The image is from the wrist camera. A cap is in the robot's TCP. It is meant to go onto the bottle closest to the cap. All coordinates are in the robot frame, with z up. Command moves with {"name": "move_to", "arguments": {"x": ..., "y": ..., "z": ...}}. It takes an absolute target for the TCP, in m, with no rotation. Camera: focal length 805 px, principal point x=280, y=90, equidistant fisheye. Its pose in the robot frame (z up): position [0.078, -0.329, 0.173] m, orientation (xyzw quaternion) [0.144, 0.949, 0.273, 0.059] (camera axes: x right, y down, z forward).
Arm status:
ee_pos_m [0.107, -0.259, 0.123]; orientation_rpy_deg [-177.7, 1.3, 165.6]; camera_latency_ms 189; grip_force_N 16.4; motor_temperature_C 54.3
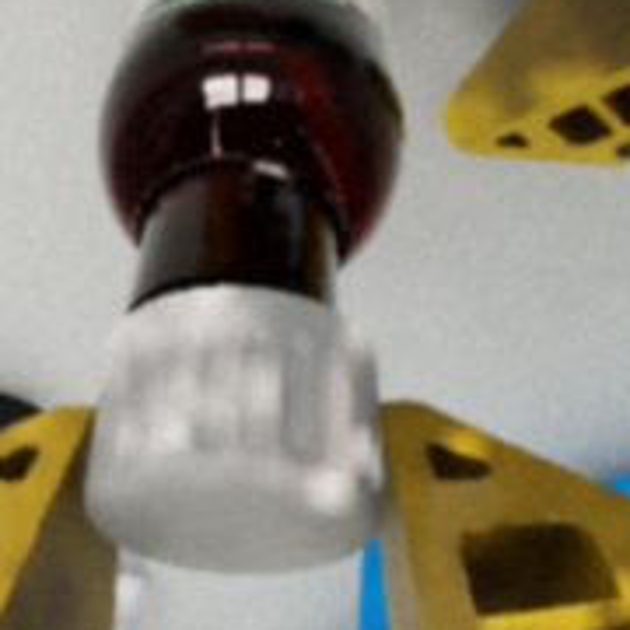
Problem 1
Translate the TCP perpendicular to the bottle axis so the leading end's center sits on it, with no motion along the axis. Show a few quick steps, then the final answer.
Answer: Now at [0.107, -0.259, 0.123]
Move by [0.003, 0.002, 0.000]
x: 0.107 + 0.003 = 0.110
y: -0.259 + 0.002 = -0.257
z: 0.123 + 0.000 = 0.123
So: {"name": "move_to", "arguments": {"x": 0.110, "y": -0.257, "z": 0.123}}
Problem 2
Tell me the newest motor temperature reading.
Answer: 54.3 C
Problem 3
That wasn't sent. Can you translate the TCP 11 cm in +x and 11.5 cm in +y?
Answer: {"name": "move_to", "arguments": {"x": 0.217, "y": -0.144, "z": 0.123}}
